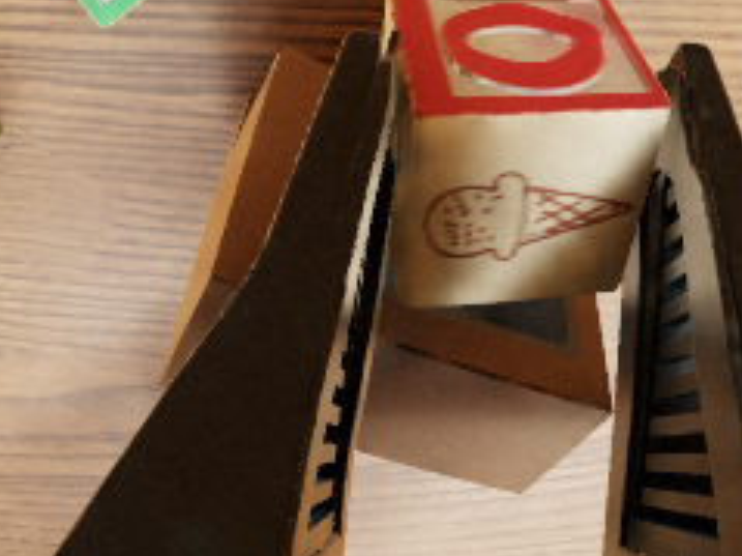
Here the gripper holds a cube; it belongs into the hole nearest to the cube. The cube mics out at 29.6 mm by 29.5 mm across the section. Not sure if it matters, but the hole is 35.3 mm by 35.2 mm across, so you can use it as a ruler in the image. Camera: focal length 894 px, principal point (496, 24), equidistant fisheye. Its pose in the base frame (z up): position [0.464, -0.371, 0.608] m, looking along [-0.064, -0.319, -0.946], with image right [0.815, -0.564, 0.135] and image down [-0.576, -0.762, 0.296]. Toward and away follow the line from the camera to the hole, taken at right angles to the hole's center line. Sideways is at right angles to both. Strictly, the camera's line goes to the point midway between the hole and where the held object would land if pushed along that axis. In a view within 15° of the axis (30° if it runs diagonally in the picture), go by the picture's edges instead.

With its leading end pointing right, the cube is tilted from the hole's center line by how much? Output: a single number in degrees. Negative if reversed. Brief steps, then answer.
Leading end at (491, 224)
30 mm back along its center line: (520, 40)
If it were straight, that would be at (610, 64)
The difference has a component of 85.4 px left
At about 8.26 px/mm, that's 85.4 / 8.26 = 10.3 mm
Its rear end leans asin(10.3 / 30) = 20° that way, so its leading end points right
Answer: 20
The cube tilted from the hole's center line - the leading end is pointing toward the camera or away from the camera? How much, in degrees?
Away, 10°
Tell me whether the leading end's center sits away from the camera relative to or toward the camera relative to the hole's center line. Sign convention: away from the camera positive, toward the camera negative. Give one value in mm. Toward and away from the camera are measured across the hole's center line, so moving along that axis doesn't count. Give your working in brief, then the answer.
Leading end at (491, 224), hole at (468, 234)
Gap along the axis ≈ 15.5 mm
Pushed straight in, it lands at (440, 290)
Its miss has a component of 61.7 px toward the camera
Scale that way ≈ 4.06 px/mm
Offset = 61.7 / 4.06 = 15.2 mm
Answer: -15.2
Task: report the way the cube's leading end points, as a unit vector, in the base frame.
[-0.62, -0.75, -0.24]
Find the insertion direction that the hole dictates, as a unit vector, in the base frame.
[-0.86, -0.44, -0.25]
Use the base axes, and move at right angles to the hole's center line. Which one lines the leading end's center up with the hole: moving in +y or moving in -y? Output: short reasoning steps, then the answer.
Move right ≈ -1.8 mm, along [0.33, -0.86, 0.39]
Move away from the camera ≈ 15.2 mm, along [0.39, -0.26, -0.88]
y: -1.8 × -0.86 + 15.2 × -0.26 = -2.4 mm
Answer: -y
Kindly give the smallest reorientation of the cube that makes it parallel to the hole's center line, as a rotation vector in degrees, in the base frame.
[5, 3, -22]
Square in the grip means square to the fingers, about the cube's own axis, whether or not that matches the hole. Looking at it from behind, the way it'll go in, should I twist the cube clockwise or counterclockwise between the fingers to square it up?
clockwise
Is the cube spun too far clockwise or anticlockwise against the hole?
anticlockwise
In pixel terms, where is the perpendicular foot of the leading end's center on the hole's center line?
(516, 169)
